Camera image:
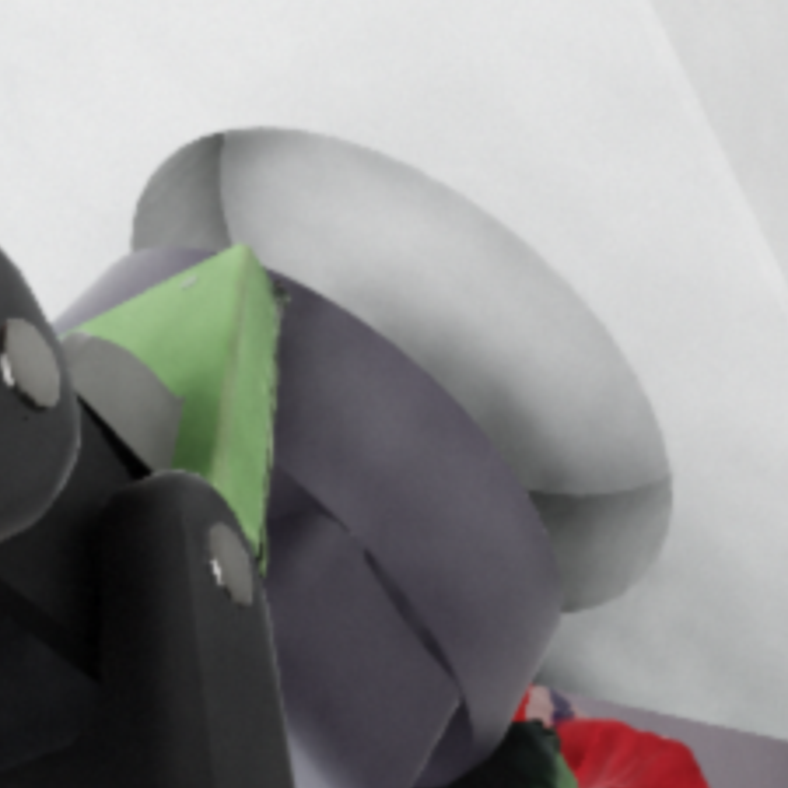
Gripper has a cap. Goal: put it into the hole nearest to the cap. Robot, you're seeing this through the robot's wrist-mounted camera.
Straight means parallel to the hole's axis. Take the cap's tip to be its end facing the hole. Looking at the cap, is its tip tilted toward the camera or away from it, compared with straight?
toward
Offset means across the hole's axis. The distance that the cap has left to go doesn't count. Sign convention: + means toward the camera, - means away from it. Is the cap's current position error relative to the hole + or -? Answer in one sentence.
The error is -.
